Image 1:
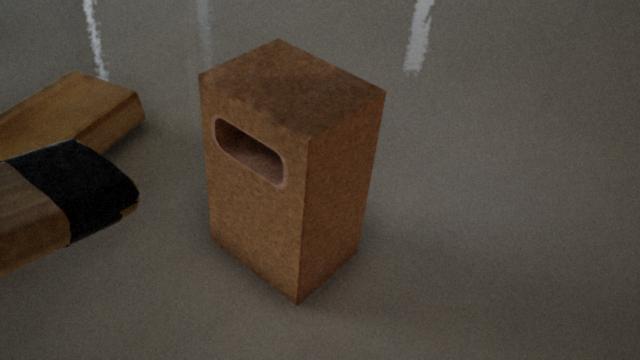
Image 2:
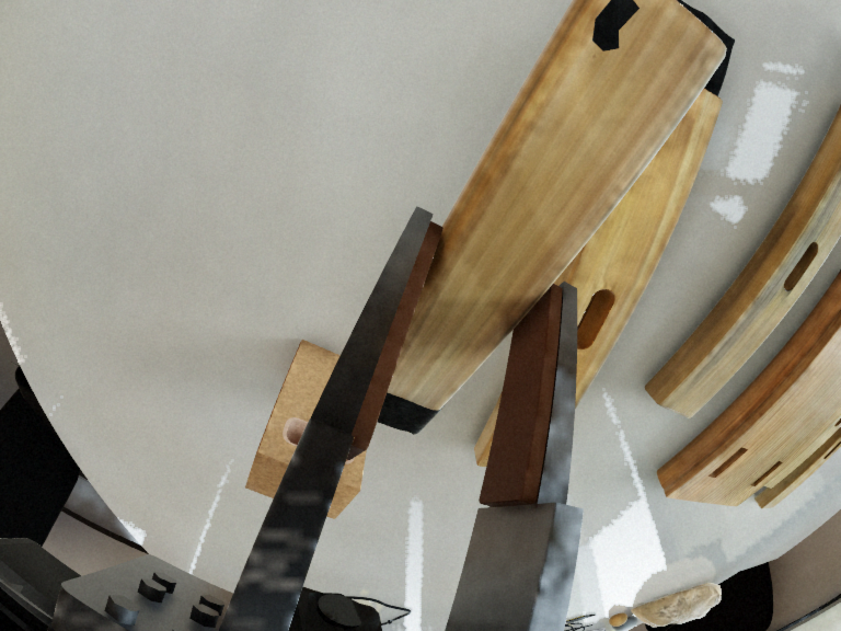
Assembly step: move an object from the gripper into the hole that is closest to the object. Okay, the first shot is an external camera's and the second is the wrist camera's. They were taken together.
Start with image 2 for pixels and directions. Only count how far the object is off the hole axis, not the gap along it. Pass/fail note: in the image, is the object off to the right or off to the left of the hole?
Off to the right

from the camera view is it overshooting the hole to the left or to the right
to the right

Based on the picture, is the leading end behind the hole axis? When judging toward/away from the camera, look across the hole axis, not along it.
no

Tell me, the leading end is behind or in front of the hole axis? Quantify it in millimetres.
1.0 mm in front

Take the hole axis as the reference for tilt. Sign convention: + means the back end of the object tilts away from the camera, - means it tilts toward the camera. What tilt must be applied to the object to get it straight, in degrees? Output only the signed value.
+12

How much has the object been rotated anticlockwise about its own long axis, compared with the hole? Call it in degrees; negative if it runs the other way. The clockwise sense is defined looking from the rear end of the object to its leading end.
-3
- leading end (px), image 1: [106, 173]
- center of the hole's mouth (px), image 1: [247, 151]
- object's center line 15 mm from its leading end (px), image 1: [50, 195]
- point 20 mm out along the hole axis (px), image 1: [192, 184]
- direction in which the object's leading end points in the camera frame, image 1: [0.57, -0.35, 0.75]
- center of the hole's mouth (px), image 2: [320, 440]
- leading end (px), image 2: [385, 412]
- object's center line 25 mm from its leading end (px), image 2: [413, 373]
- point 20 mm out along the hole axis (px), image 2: [336, 413]
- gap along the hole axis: 35.5 mm
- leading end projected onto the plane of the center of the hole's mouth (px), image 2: [349, 462]
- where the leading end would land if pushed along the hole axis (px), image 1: [215, 116]
